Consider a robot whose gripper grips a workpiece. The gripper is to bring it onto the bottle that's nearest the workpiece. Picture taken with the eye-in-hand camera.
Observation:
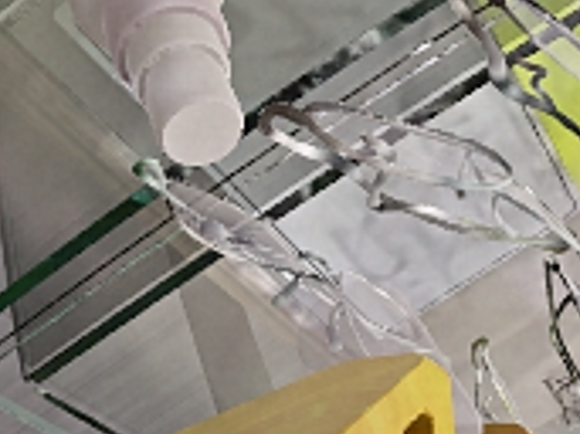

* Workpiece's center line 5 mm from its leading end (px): [367, 353]
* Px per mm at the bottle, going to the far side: 5.4

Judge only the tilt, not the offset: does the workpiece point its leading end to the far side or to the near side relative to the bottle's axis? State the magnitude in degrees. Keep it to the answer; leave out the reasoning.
Far side, 12°

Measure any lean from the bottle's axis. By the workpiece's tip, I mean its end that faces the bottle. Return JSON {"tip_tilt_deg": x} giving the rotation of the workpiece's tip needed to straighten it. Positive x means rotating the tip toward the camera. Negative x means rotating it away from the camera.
{"tip_tilt_deg": 12}
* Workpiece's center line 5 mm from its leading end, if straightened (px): [368, 359]
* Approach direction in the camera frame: [-0.38, -0.70, 0.60]
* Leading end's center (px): [355, 331]
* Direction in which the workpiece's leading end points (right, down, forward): [-0.37, -0.54, 0.75]
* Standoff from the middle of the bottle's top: 29.6 mm
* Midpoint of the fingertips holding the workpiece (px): [446, 397]

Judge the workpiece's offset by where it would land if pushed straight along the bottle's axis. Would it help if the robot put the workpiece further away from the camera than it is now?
No

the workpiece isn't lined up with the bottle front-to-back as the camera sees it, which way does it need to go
forward, toward the camera
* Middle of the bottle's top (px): [202, 134]
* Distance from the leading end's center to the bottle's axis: 19.1 mm
